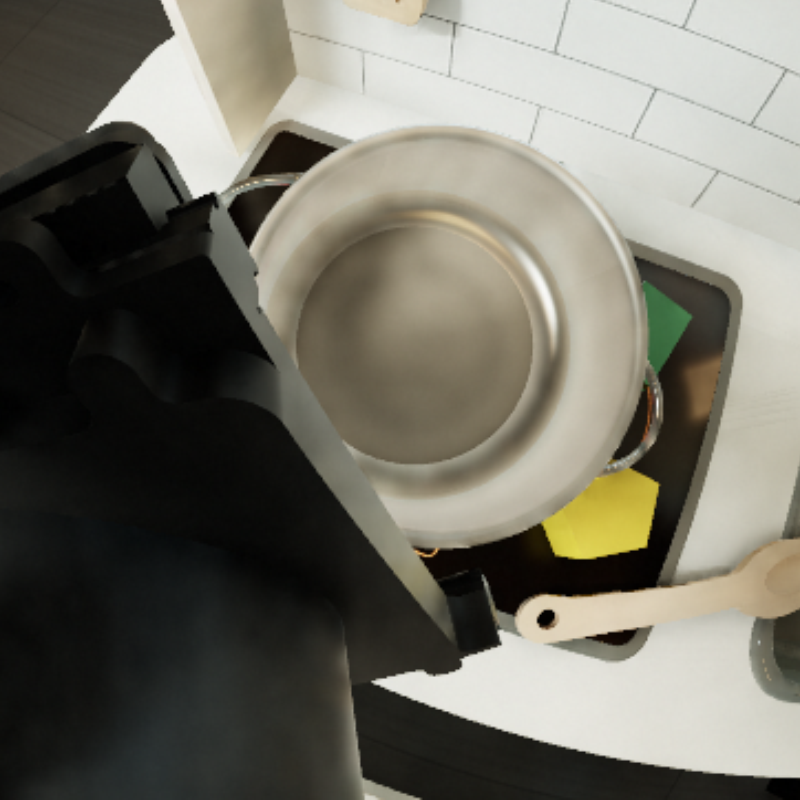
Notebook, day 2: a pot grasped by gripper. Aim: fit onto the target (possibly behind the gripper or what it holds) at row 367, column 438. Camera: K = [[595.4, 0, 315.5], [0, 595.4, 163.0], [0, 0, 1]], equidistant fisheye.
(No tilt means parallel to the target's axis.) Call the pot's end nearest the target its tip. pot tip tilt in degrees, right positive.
-9
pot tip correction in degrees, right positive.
9
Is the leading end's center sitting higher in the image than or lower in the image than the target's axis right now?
Lower
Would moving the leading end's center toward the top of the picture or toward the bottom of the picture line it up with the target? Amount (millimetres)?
5 mm up
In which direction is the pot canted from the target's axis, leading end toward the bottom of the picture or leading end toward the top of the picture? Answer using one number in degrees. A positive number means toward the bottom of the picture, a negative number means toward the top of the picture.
-13
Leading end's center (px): (419, 343)
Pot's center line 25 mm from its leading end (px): (435, 337)
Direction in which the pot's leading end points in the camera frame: [-0.04, 0.37, 0.93]
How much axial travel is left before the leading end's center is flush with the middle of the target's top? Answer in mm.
Hard to tell when looking along the axis: about 46 to 75 mm. A side view would help.
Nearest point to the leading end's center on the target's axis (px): (449, 327)
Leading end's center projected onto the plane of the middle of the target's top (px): (414, 380)
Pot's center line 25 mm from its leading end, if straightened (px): (421, 321)
